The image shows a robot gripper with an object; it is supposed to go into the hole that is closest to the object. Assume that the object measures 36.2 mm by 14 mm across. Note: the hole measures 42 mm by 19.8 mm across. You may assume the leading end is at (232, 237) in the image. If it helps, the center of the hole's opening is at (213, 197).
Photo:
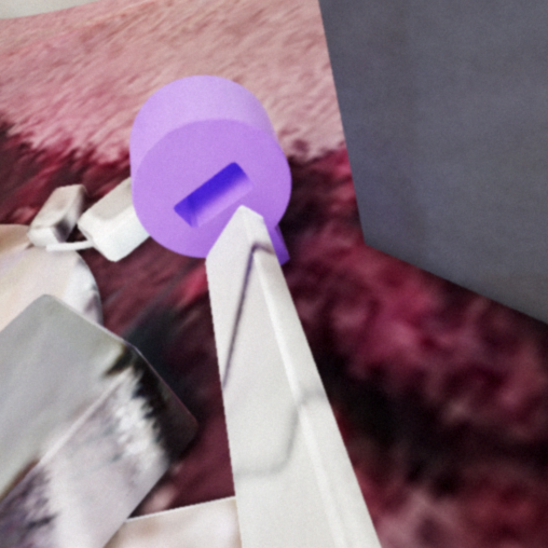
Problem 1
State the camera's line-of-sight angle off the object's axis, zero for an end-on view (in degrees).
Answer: 27.9 deg
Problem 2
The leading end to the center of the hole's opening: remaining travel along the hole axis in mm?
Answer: 25 mm
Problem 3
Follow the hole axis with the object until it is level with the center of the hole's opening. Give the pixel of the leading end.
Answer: (225, 207)
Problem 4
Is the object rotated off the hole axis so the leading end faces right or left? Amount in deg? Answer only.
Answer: right, 0.4 deg
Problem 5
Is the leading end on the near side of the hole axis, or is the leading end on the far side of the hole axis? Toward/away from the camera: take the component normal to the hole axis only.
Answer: far side
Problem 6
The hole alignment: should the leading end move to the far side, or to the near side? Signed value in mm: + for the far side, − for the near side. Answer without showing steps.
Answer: -8
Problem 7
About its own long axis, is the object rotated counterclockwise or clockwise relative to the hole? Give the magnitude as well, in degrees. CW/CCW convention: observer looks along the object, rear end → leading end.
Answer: counterclockwise, 20.0 deg
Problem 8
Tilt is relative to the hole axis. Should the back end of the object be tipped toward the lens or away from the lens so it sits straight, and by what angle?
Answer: Away from the lens, 11.9°
